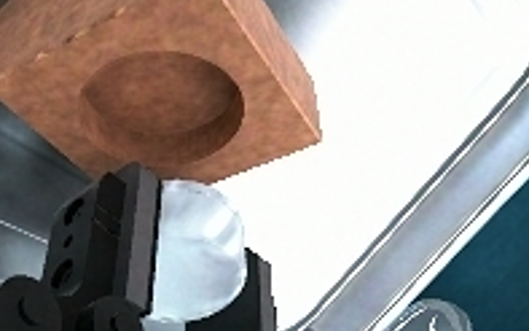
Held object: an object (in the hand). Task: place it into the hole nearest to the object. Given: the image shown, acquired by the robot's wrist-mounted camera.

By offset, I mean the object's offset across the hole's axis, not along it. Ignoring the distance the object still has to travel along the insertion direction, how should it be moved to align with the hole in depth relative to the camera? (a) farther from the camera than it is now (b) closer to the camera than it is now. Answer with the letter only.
b
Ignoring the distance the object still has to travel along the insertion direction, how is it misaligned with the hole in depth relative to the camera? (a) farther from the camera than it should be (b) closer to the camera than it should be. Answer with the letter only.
a
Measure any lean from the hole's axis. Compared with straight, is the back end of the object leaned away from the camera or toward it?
Toward the camera
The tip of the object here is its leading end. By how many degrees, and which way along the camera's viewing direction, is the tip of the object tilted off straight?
10.4° away from the camera
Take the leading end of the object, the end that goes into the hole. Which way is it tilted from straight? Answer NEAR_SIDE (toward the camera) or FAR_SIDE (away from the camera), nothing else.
FAR_SIDE
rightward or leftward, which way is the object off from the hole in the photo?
rightward
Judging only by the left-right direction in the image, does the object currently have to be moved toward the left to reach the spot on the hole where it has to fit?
Yes
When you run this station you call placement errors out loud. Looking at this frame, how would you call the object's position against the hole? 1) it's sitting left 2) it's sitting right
2
